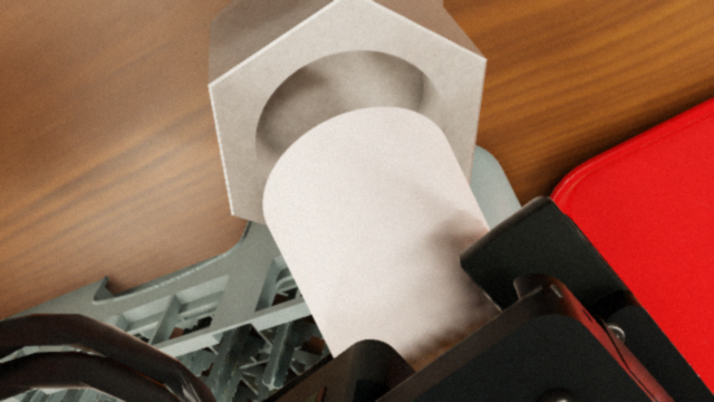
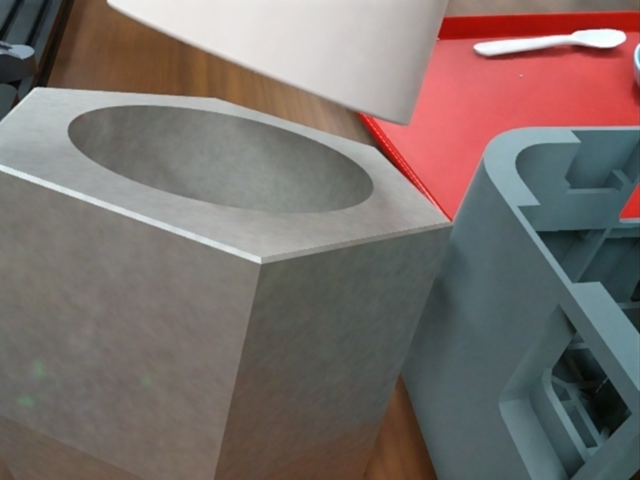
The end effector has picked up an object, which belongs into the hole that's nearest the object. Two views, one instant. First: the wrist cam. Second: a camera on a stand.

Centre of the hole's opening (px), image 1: (353, 141)
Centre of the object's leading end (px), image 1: (359, 188)
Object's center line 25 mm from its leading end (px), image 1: (382, 234)
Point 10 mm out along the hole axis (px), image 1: (357, 155)
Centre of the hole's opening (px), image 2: (230, 149)
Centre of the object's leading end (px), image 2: (266, 67)
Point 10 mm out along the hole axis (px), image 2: (236, 113)
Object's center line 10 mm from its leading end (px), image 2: (280, 27)
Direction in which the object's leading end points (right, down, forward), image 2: [-0.37, 0.88, 0.28]
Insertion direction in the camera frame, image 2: [-0.23, 0.89, 0.40]
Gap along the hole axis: 23.6 mm
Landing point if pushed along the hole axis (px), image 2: (248, 158)
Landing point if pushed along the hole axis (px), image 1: (349, 154)

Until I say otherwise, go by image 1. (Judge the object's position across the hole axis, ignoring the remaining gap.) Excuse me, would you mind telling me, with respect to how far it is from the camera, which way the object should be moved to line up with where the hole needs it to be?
Nearer the camera

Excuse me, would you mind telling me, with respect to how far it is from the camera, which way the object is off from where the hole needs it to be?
Too far from the camera

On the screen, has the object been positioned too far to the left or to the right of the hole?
It has been positioned too far to the left.

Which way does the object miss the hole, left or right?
left

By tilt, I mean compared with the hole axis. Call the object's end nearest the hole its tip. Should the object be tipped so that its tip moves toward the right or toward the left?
Its tip should move toward the right.

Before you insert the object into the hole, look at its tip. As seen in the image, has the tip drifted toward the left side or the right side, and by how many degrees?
The left side, 6 degrees

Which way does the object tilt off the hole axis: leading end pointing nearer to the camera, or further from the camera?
Nearer

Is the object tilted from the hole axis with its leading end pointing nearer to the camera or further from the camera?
Nearer
